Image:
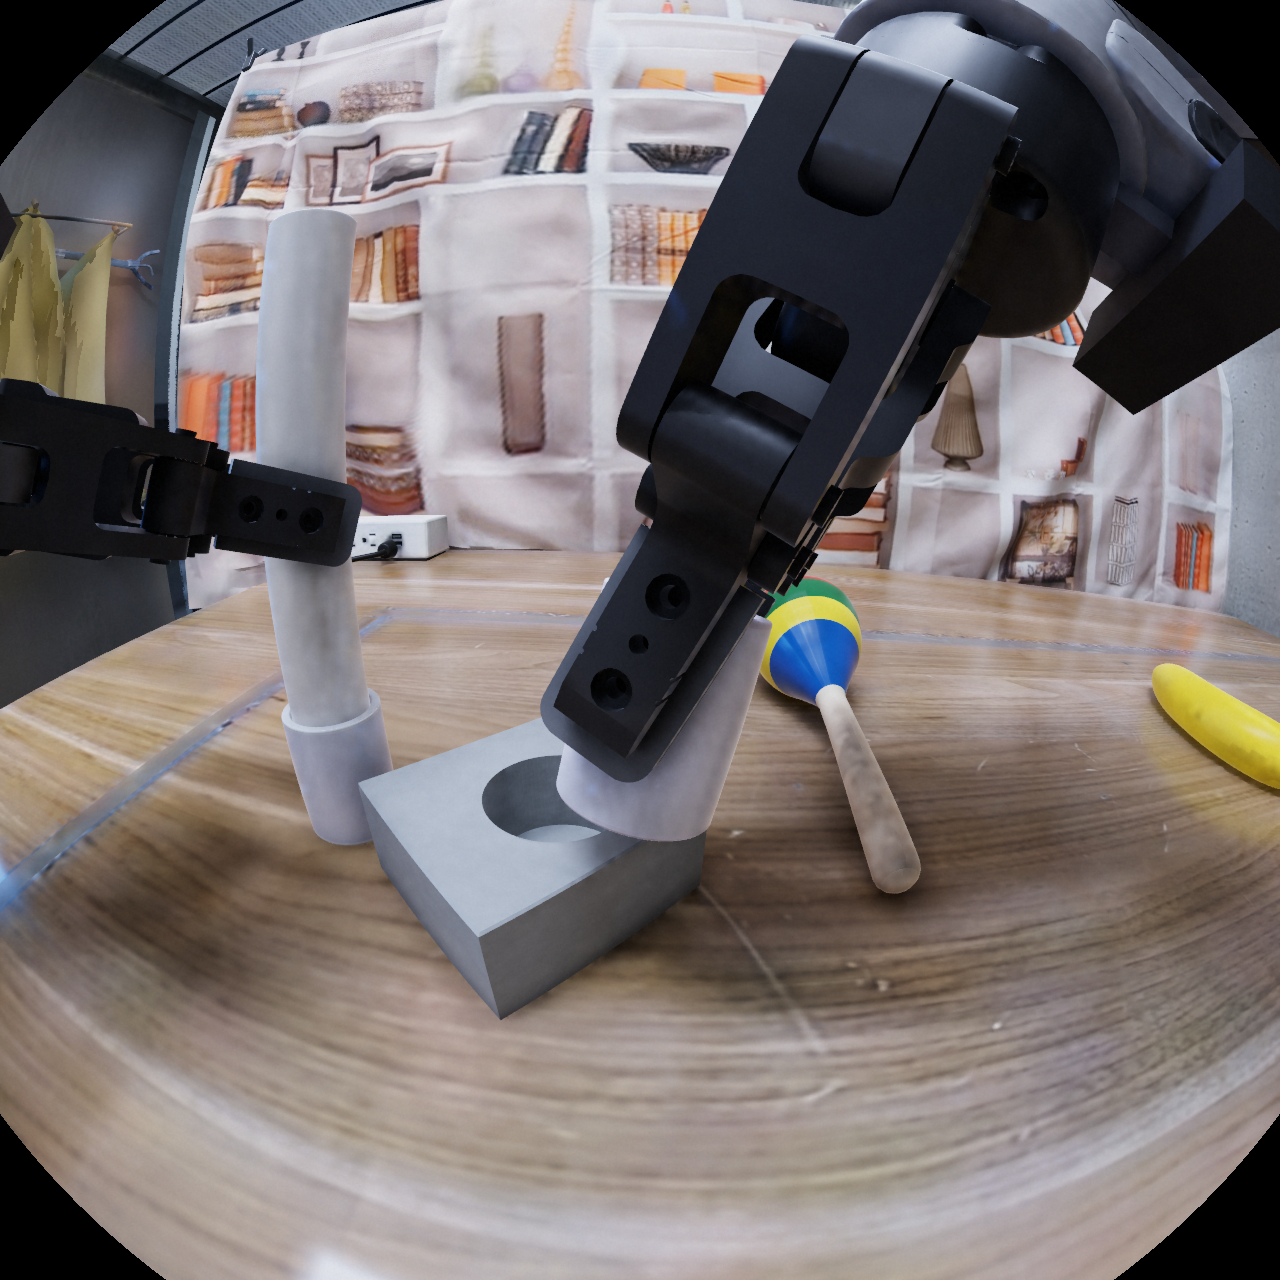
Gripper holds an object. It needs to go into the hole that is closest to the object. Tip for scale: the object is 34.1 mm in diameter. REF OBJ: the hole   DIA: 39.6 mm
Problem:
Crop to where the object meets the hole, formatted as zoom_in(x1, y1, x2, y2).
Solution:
zoom_in(340, 620, 890, 1170)
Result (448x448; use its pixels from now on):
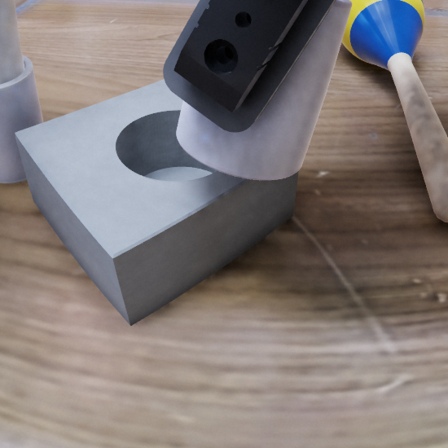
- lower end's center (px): (239, 146)
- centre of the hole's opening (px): (176, 141)
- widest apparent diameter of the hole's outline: 122 px
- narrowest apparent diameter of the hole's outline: 71 px
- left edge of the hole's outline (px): (116, 141)
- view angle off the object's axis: 65°
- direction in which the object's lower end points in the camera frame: [-0.25, 0.96, 0.15]
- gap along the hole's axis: 15.6 mm
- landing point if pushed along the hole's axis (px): (238, 190)

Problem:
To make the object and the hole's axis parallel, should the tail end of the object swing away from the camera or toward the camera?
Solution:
toward

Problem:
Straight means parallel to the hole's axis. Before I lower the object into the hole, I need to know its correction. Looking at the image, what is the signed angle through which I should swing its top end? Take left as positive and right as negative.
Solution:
13°

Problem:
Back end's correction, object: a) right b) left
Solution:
b

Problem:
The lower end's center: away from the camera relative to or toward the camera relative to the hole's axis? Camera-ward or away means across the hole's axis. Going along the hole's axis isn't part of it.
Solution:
toward

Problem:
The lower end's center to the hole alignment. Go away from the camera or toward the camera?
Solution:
away
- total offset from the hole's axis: 30.3 mm
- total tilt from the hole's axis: 16°
